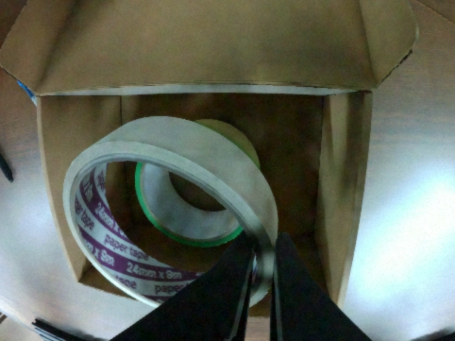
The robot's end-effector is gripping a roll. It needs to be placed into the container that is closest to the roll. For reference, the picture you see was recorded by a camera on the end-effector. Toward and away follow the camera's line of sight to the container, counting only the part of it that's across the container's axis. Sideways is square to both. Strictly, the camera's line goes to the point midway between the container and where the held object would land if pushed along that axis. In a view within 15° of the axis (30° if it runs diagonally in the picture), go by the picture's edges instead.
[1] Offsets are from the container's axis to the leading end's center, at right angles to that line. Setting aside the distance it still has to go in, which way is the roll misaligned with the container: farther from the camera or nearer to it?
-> Nearer
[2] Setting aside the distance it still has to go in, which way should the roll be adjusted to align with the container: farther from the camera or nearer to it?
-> Farther
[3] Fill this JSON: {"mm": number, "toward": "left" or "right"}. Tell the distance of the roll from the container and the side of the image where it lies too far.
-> {"mm": 1, "toward": "right"}
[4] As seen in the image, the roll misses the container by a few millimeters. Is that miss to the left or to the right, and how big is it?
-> To the right, 1 mm
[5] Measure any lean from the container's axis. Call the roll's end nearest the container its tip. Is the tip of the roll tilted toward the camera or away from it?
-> toward
